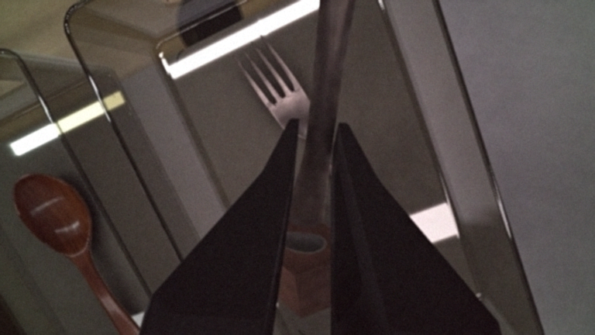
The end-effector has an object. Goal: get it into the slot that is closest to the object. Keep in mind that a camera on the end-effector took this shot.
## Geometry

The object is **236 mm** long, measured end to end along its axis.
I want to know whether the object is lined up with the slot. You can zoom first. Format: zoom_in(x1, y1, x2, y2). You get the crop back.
zoom_in(240, 120, 390, 270)
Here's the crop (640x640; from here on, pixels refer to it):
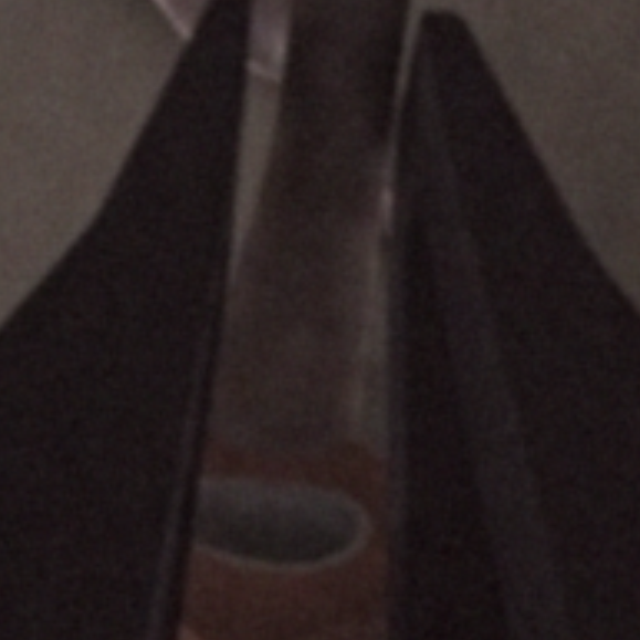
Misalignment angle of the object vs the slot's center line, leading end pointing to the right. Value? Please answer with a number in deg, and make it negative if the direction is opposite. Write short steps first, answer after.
Leading end at (270, 449)
50 mm back along its center line: (307, 161)
If it were straight, that would be at (240, 128)
The difference has a component of 62.8 px to the right
At about 11.0 px/mm, that's 62.8 / 11.0 = 5.7 mm
Its rear end leans asin(5.7 / 50) = 7° that way, so its leading end points to the left
Answer: -7
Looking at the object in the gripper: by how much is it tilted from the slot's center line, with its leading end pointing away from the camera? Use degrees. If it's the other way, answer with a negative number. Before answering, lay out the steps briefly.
If it were straight, the object would be seen about 36° from end-on
It's seen about 31° from end-on
Its rear end leans 36 - 31 = 5° nearer to the camera, so its leading end points further from the camera
Answer: 5
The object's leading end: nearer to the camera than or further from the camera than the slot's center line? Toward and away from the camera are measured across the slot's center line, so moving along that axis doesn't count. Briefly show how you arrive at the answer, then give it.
Leading end at (270, 449), slot at (264, 522)
Gap along the axis ≈ 5.3 mm
Pushed straight in, it lands at (273, 476)
Its miss has a component of 45.1 px further from the camera
Scale that way ≈ 7.23 px/mm
Offset = 45.1 / 7.23 = 6.2 mm
Answer: Further
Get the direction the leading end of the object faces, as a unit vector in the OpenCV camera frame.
[-0.05, 0.65, 0.76]
